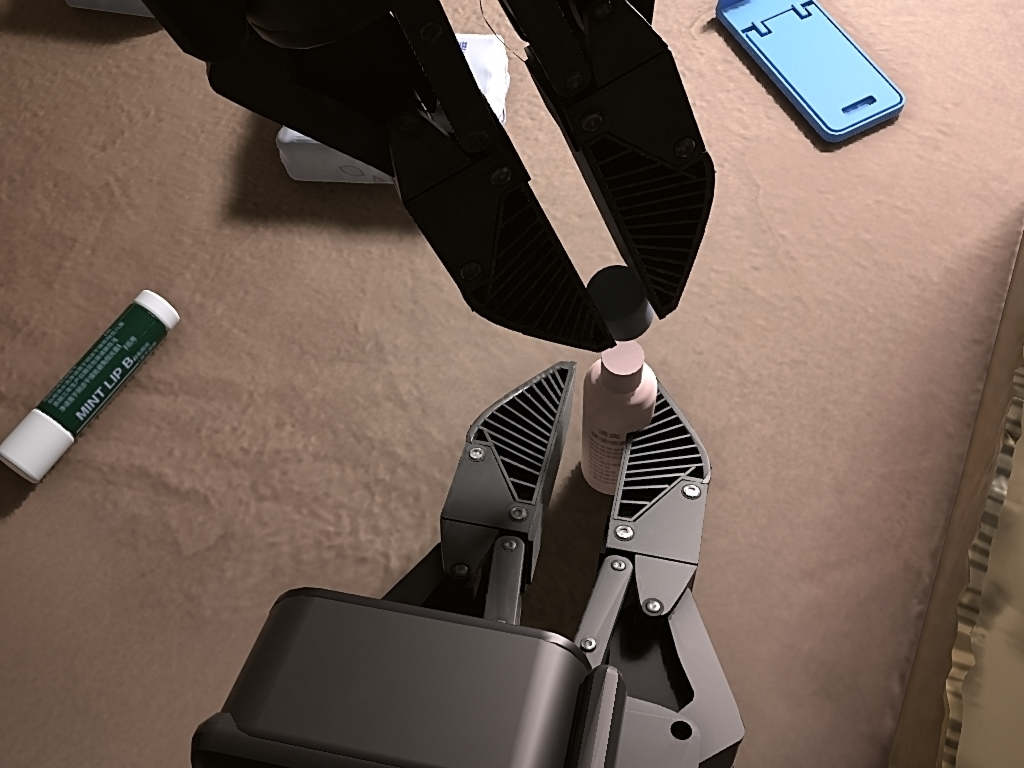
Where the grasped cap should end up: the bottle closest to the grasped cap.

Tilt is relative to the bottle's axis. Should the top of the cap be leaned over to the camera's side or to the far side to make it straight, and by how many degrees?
To the far side, 8 degrees.

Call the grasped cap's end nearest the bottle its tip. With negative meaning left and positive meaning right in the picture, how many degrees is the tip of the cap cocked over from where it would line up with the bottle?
13°

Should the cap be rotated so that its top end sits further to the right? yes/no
yes

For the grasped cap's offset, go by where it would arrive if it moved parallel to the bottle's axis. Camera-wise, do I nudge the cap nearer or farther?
nearer

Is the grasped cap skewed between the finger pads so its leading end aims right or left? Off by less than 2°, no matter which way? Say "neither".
neither

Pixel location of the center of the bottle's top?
(623, 356)

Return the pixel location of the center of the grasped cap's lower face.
(625, 316)

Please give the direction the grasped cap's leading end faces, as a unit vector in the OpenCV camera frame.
[0.27, 0.36, 0.89]

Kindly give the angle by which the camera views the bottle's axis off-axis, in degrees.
30°

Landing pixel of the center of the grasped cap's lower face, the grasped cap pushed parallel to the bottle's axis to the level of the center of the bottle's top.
(623, 344)
